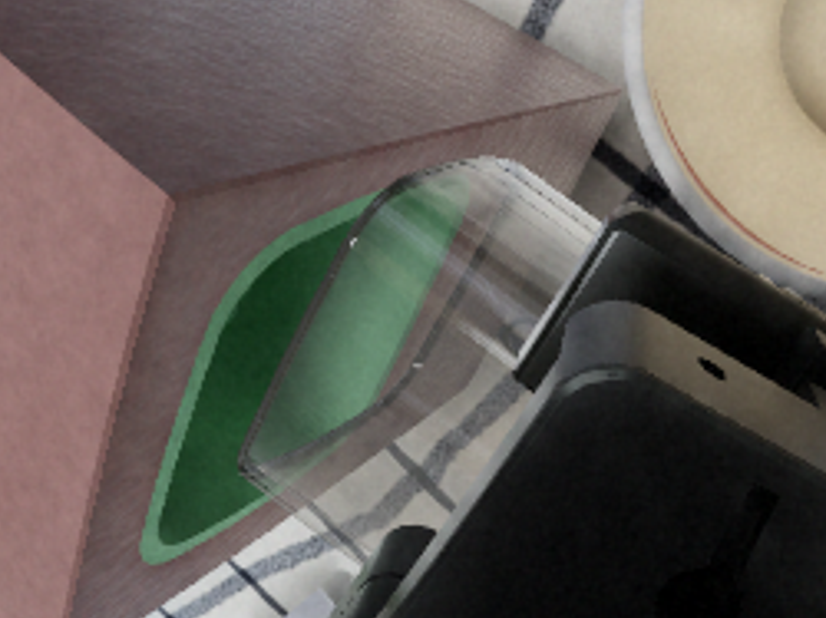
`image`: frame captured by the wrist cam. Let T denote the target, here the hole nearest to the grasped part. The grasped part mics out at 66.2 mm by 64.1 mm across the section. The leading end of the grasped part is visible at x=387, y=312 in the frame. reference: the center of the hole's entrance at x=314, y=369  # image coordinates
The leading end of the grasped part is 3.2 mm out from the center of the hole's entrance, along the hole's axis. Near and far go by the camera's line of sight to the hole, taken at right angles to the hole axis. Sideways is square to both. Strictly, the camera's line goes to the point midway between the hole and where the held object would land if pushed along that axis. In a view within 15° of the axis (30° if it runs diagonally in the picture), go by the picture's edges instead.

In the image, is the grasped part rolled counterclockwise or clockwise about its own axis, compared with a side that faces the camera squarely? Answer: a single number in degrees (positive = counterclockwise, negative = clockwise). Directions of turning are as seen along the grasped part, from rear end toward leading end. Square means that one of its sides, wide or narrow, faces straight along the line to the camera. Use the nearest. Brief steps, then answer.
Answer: Across its leading end, its midline runs from x=315, y=445 to x=471, y=156
Square to the camera, that would run from x=278, y=455 to x=495, y=169
So it's rolled about 26° counterclockwise
=> +26
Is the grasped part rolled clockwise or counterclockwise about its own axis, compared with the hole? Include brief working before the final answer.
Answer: Across its leading end, its midline runs from x=315, y=445 to x=471, y=156
Matched to the hole, that would run from x=326, y=438 to x=462, y=158
So it's rolled about 7° clockwise
=> clockwise
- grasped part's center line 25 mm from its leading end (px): x=497, y=394
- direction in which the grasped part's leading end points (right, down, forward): [-0.79, -0.53, 0.32]
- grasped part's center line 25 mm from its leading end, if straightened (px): x=498, y=392
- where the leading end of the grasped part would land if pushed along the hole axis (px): x=373, y=302
